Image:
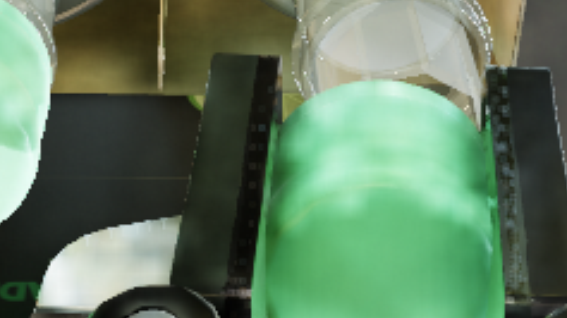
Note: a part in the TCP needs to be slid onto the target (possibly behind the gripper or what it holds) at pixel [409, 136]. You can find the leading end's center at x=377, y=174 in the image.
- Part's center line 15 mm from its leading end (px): x=377, y=261
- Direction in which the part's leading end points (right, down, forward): [-0.02, -0.47, 0.88]
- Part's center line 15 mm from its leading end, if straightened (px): x=393, y=263

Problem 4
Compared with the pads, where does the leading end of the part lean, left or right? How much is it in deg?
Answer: Left, 1°

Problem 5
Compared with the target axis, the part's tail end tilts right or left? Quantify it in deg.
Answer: Left, 6°

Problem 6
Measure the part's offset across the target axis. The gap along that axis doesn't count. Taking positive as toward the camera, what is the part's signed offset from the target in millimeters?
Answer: +2.1 mm

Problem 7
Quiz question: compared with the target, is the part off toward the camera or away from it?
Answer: Toward it

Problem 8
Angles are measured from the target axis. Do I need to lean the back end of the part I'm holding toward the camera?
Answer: No.

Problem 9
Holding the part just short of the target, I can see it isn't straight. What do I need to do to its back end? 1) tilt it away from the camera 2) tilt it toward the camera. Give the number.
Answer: 1
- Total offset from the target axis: 4.9 mm
